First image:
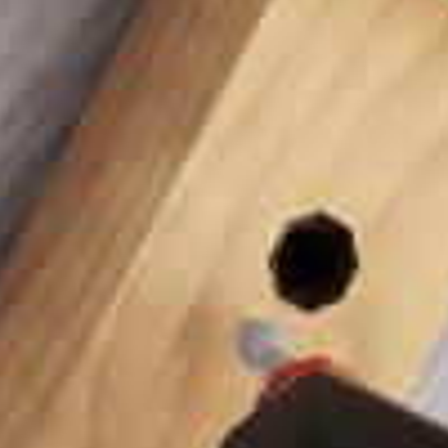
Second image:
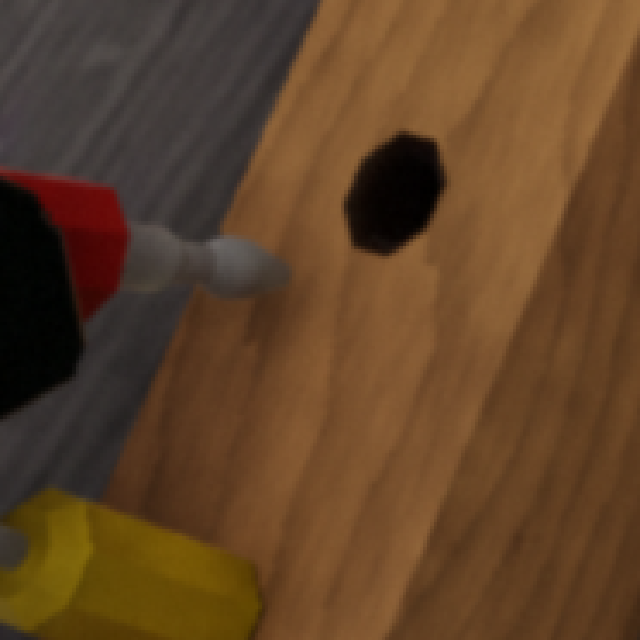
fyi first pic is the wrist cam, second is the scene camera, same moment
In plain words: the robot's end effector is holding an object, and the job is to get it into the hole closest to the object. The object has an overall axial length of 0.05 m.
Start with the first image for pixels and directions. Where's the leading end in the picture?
(246, 325)

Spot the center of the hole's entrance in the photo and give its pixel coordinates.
(314, 262)

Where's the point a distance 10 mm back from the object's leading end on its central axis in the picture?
(281, 371)

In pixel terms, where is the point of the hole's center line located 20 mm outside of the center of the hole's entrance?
(427, 302)

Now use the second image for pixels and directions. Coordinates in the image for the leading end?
(286, 275)

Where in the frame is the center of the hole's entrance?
(394, 193)

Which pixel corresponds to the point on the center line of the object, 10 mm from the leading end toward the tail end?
(172, 261)

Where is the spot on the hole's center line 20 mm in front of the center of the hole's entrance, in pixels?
(196, 87)

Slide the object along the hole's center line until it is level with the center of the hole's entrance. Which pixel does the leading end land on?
(308, 285)

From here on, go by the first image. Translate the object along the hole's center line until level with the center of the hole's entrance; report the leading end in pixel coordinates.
(234, 320)

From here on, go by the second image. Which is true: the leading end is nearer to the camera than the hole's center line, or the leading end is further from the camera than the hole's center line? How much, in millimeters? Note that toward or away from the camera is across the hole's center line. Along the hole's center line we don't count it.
3 mm further

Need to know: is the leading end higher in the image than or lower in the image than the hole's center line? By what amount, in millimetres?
9 mm lower

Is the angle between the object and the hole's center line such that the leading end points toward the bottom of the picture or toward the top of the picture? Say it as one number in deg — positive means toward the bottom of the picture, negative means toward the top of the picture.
-14

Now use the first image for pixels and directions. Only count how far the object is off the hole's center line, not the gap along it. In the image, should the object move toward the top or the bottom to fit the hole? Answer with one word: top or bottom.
top

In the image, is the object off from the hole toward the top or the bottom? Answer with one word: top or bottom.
bottom
